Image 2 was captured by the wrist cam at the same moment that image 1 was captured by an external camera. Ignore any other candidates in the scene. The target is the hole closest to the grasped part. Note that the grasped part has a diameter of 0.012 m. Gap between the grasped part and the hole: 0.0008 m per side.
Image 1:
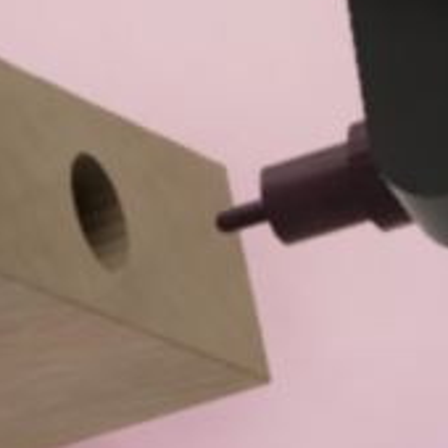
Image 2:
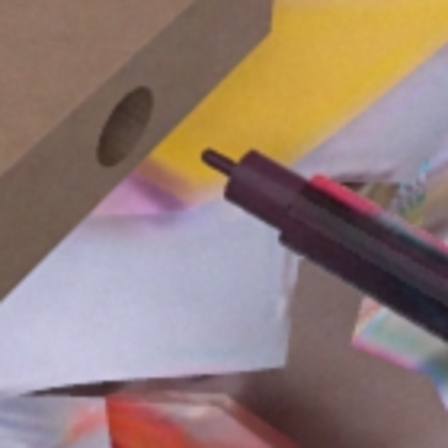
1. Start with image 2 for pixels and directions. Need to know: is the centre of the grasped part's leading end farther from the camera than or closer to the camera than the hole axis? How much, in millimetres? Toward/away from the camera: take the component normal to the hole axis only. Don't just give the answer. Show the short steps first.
Image 2: leading end at (202, 152), hole at (125, 127)
Image 1: leading end at (216, 225), hole at (100, 214)
Let g be the gap along the axis, d the offset away from image 2's camera, and s the offset downward in image 2
s ≈ -2.3 mm
In image 2 it looks 12.0 mm out along the axis: 0.91 g + 0.42 d = 12.0
In image 1 it looks 4.8 mm across the axis (down is positive): 0.95 d + 0.31 s = 4.8
Solving: g = 10.5 mm, d = 5.8 mm
Final answer: 5.8 mm farther
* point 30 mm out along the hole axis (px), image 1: (359, 131)
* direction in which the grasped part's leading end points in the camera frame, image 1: [-0.88, 0.29, 0.36]
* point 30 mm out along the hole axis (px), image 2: (293, 222)
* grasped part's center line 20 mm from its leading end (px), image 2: (313, 216)
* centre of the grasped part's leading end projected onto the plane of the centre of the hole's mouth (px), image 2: (147, 121)
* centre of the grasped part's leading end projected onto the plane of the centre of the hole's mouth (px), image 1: (126, 253)
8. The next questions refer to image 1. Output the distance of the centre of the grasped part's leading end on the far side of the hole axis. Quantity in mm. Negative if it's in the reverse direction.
4.1
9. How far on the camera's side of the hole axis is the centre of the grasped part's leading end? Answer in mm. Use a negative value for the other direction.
-4.1
